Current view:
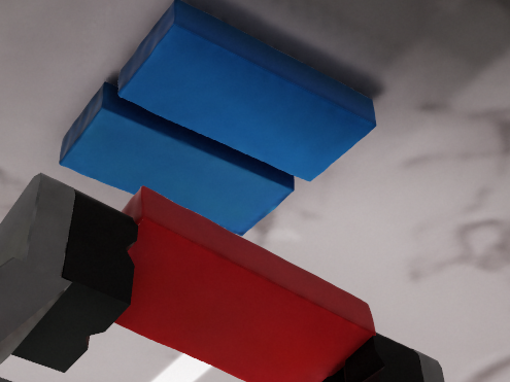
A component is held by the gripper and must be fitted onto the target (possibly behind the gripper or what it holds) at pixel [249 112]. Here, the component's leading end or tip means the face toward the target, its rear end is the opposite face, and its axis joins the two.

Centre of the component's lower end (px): (225, 287)
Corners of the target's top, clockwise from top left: (173, 22), (379, 126), (310, 184), (114, 97)
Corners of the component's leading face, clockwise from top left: (141, 183), (370, 303), (293, 372), (71, 270)
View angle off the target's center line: 46 degrees
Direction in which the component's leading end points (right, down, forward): [-0.06, -0.64, 0.76]
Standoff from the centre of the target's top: 37 mm
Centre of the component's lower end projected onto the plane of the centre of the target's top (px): (225, 112)
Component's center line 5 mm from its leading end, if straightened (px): (225, 315)
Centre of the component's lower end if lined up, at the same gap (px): (252, 287)
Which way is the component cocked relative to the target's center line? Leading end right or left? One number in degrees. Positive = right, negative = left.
-4
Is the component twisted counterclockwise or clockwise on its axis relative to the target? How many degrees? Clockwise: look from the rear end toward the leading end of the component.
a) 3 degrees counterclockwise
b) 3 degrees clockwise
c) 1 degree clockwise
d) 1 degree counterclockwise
b
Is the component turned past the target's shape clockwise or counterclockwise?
clockwise
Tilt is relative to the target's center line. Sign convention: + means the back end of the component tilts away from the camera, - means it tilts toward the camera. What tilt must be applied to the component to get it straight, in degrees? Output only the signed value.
+14
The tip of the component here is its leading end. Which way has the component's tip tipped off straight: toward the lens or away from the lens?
Away from the lens, by 14°.
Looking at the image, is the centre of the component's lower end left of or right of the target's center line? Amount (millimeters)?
Left, 4 mm
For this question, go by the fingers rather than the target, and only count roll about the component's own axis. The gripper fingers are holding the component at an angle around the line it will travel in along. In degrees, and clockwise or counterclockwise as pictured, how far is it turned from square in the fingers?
2 degrees, clockwise
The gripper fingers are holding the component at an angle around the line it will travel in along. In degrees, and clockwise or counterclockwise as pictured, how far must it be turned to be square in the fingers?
2 degrees, counterclockwise
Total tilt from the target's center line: 15 degrees
